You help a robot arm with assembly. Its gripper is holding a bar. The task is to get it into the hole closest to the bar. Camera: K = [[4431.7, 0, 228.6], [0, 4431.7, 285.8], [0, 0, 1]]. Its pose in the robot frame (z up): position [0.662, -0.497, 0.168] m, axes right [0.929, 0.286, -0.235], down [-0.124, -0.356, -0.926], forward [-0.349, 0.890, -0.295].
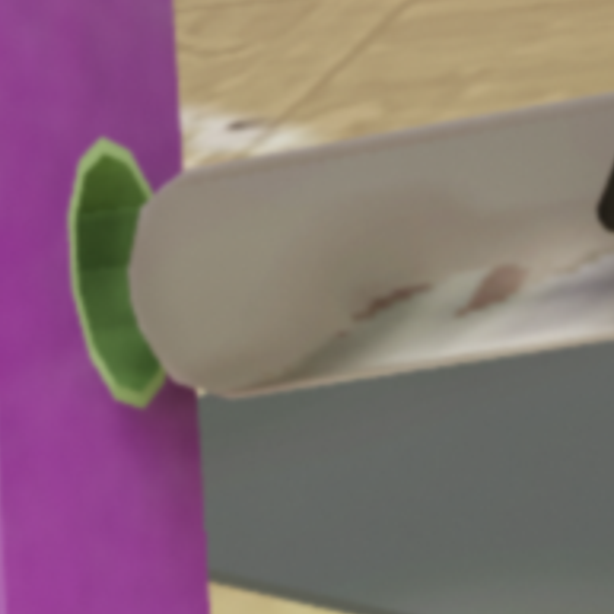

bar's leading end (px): x=146, y=292
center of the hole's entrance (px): x=122, y=273
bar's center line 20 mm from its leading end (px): x=360, y=259
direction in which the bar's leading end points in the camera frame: [-0.90, 0.14, 0.41]
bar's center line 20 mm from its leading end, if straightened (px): x=366, y=263
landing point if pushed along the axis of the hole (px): x=111, y=297
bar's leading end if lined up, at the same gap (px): x=156, y=268
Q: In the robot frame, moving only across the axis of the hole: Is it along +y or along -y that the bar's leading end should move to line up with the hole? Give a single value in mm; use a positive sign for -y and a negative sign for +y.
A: -4
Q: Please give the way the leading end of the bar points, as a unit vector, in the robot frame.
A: [-1.00, 0.05, -0.04]
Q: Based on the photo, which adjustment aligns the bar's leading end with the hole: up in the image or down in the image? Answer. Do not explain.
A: up
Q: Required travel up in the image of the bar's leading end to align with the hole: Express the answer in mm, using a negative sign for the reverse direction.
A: 2
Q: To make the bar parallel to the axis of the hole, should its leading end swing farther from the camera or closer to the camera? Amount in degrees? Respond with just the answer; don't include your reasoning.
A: 4° closer
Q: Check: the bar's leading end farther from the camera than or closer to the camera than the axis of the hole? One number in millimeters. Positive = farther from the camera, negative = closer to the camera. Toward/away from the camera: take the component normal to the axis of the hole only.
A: -3
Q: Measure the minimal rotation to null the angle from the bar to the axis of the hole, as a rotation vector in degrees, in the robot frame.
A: [0, 2, 3]
